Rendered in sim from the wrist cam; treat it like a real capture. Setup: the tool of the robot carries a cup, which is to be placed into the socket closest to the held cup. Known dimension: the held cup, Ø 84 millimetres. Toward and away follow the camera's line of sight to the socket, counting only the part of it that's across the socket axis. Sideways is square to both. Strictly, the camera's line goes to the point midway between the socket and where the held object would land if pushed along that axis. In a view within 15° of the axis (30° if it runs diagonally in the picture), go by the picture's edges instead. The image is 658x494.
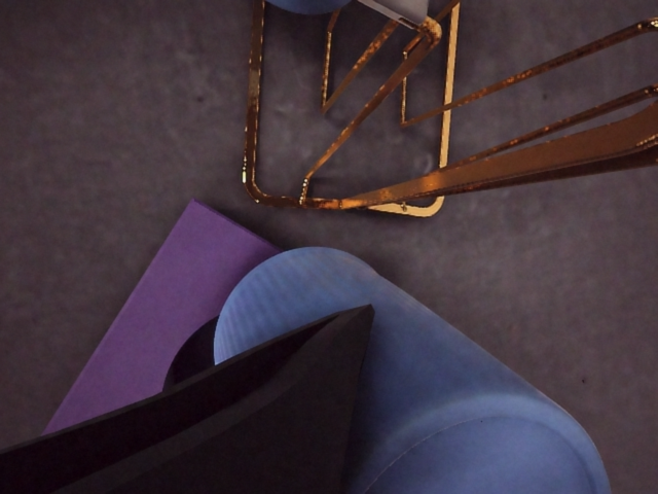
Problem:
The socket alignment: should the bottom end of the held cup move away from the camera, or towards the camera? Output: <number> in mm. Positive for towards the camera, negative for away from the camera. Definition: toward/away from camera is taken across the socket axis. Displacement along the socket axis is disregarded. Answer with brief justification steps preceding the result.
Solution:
Leading end at (312, 340), socket at (262, 394)
Gap along the axis ≈ 11.6 mm
Pushed straight in, it lands at (306, 333)
Its miss has a component of 32.2 px towards the camera
Scale that way ≈ 2.01 px/mm
Offset = 32.2 / 2.01 = 16.0 mm
Final answer: -16.0

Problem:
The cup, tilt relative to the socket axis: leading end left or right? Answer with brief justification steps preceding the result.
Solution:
Leading end at (312, 340)
50 mm back along its center line: (348, 393)
If it were straight, that would be at (353, 390)
The difference has a component of 5.8 px left
At about 3.25 px/mm, that's 5.8 / 3.25 = 1.8 mm
Its rear end leans asin(1.8 / 50) = 2° that way, so its leading end points right
Final answer: Right

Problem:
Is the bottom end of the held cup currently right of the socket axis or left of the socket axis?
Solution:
Right

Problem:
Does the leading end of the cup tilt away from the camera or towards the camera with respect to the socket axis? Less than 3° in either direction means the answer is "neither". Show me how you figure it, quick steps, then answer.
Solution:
If it were straight, the cup would be seen about 23° from end-on
It's seen about 23° from end-on
Its rear end leans 23 - 23 = 0°
Final answer: neither
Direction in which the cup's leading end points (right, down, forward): [-0.26, -0.07, 0.96]
